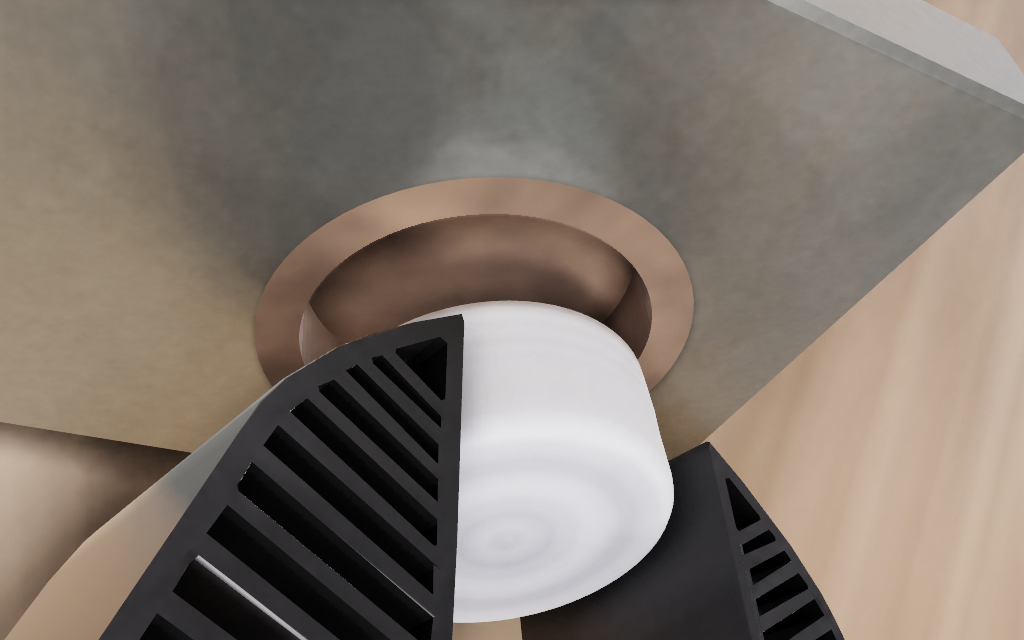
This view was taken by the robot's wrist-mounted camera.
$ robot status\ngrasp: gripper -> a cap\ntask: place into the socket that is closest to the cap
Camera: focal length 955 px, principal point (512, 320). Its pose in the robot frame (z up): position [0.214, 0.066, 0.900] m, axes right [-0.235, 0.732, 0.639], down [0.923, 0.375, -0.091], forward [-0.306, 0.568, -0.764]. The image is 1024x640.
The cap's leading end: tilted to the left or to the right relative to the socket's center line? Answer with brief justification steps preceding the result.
Leading end at (484, 418)
10 mm back along its center line: (500, 506)
If it were straight, that would be at (494, 512)
The difference has a component of 6.6 px to the right
At about 11.31 px/mm, that's 6.6 / 11.31 = 0.6 mm
Its rear end leans asin(0.6 / 10) = 3° that way, so its leading end points to the left
Answer: left

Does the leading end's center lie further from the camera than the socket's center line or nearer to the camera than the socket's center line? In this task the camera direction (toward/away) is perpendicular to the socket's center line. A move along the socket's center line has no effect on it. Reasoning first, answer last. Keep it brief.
Leading end at (484, 418), socket at (478, 342)
Gap along the axis ≈ 3.1 mm
Pushed straight in, it lands at (481, 392)
Its miss has a component of 50.2 px further from the camera
Scale that way ≈ 6.39 px/mm
Offset = 50.2 / 6.39 = 7.9 mm
Answer: further

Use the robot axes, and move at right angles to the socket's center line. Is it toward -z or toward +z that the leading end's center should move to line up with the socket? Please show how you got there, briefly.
Move to the right ≈ 0.2 mm, along [-0.34, 0.71, 0.62]
Move further from the camera ≈ -7.9 mm, along [0.35, 0.70, -0.62]
z: 0.2 × 0.62 + -7.9 × -0.62 = 5.0 mm
Answer: +z

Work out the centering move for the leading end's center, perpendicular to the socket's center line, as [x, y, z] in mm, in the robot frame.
[-2.8, -5.4, 5.0]

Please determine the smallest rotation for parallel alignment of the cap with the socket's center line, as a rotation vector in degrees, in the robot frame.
[-1, 6, 1]

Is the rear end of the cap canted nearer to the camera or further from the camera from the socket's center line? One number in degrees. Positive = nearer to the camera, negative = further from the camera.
5

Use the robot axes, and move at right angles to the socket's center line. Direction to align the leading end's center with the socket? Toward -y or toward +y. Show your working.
Move to the right ≈ 0.2 mm, along [-0.34, 0.71, 0.62]
Move further from the camera ≈ -7.9 mm, along [0.35, 0.70, -0.62]
y: 0.2 × 0.71 + -7.9 × 0.7 = -5.4 mm
Answer: -y
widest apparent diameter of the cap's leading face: 330 px
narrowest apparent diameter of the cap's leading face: 209 px
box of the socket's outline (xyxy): [299, 214, 652, 439]
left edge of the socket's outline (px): (302, 360)
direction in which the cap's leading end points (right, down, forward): [-0.16, -0.70, 0.70]
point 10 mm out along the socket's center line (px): (488, 433)
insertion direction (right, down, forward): [-0.11, -0.76, 0.64]
